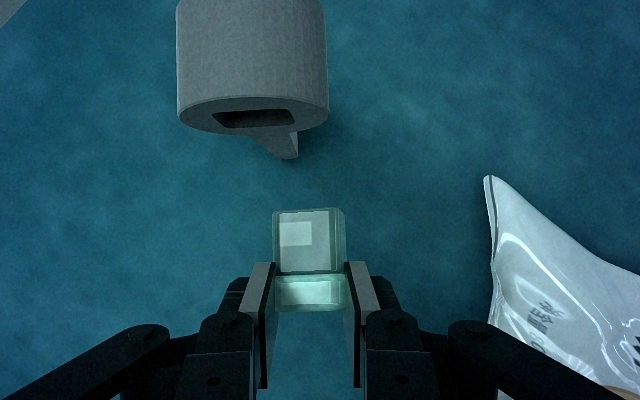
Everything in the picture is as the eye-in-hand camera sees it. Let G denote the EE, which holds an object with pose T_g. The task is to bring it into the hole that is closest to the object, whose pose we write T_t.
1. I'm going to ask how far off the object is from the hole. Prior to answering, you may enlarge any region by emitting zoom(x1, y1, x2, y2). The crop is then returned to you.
zoom(180, 40, 510, 370)
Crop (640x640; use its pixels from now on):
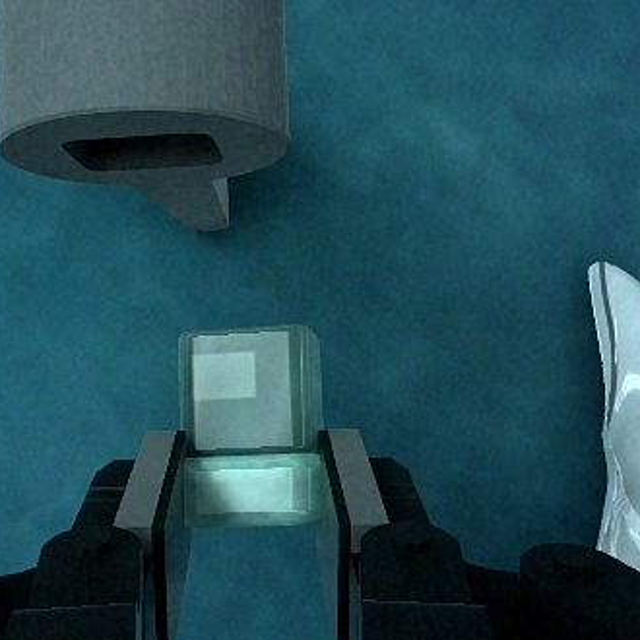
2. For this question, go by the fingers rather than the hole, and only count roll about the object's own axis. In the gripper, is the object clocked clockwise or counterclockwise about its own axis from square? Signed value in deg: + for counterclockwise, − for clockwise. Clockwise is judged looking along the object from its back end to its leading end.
11
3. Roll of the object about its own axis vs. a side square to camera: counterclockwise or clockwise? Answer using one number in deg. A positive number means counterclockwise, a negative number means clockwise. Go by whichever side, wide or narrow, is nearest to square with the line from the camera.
11
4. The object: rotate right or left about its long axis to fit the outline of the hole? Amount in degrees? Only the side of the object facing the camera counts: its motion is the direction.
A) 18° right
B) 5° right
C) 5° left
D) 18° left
B
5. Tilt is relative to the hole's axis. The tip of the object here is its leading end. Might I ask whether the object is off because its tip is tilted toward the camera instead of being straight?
No
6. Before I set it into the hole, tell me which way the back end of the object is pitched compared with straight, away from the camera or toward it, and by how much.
Toward the camera by 6°
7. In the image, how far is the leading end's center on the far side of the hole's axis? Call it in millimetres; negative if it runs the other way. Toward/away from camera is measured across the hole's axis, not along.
2.1
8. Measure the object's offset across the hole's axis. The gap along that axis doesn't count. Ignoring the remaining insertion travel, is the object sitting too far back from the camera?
Yes.
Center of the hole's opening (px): (145, 153)
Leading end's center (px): (251, 335)
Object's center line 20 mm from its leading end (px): (254, 451)
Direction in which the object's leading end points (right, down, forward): [-0.04, -0.98, 0.19]
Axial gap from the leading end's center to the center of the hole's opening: 32.0 mm
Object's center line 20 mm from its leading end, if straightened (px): (255, 451)
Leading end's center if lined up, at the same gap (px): (151, 338)
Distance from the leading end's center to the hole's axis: 17.1 mm
